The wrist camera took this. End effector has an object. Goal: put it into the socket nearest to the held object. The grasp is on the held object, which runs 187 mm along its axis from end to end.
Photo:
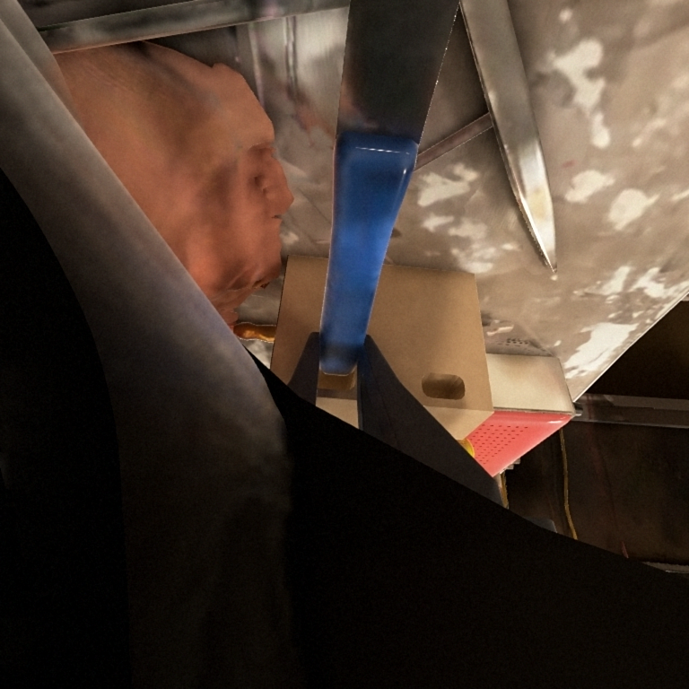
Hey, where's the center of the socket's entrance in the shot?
x=333, y=376
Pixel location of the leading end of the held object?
x=335, y=369
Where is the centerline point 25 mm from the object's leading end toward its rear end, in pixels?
x=341, y=338
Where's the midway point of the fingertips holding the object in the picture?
x=339, y=344
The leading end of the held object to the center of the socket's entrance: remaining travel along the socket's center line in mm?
3 mm
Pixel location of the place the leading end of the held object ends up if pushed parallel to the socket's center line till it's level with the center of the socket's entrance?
x=335, y=372
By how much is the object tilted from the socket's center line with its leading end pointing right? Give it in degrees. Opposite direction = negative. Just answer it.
-1
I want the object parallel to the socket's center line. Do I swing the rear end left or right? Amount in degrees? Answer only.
1 degree left
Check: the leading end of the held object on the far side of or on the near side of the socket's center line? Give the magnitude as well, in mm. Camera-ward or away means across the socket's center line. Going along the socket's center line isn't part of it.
2 mm to the far side
